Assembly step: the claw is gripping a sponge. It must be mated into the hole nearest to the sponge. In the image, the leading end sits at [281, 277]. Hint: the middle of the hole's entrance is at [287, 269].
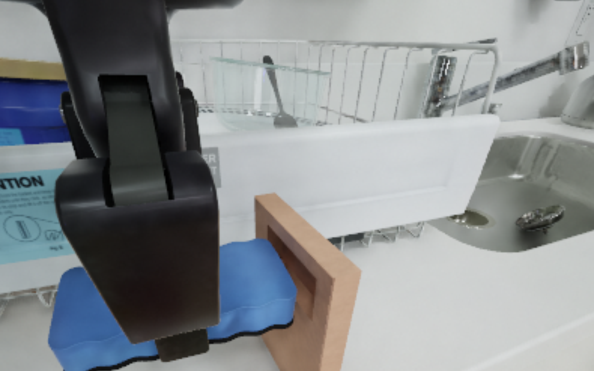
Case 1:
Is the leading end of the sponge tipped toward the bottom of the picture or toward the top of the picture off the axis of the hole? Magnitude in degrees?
3° down
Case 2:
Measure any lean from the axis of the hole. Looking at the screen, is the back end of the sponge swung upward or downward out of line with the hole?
upward
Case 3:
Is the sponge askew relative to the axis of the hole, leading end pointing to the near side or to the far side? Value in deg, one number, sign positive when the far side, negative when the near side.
-4
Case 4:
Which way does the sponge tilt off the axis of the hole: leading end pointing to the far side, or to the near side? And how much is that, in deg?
4° to the near side
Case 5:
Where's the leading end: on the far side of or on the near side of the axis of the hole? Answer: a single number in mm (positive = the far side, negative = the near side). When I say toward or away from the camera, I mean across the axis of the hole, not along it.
5.9
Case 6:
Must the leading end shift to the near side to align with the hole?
Yes
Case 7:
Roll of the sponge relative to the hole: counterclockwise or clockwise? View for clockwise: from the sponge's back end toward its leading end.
Clockwise
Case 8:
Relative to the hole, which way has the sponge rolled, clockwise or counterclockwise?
Clockwise
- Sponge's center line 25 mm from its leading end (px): [237, 286]
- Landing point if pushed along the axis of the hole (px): [285, 276]
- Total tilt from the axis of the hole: 4°
